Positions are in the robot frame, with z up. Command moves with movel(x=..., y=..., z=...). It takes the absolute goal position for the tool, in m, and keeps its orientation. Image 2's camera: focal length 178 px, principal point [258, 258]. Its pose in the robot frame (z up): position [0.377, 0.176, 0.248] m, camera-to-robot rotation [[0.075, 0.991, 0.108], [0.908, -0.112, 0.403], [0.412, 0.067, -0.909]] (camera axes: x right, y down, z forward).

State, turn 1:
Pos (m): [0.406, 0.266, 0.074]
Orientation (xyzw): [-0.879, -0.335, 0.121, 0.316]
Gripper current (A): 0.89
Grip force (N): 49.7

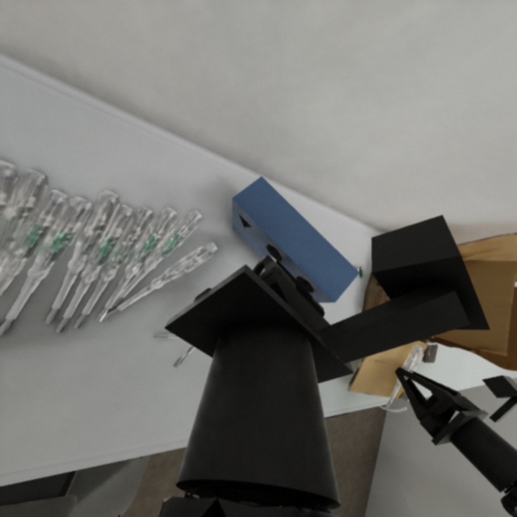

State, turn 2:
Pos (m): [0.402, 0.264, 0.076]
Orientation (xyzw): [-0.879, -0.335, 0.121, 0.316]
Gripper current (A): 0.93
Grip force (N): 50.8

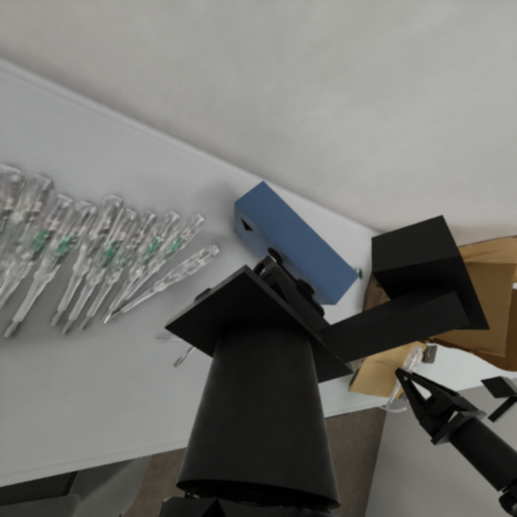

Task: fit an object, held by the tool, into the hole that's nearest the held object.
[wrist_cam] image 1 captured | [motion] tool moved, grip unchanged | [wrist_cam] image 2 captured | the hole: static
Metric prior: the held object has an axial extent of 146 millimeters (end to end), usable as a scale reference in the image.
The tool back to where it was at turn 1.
movel(x=0.406, y=0.266, z=0.074)
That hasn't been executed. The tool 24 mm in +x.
movel(x=0.426, y=0.264, z=0.076)
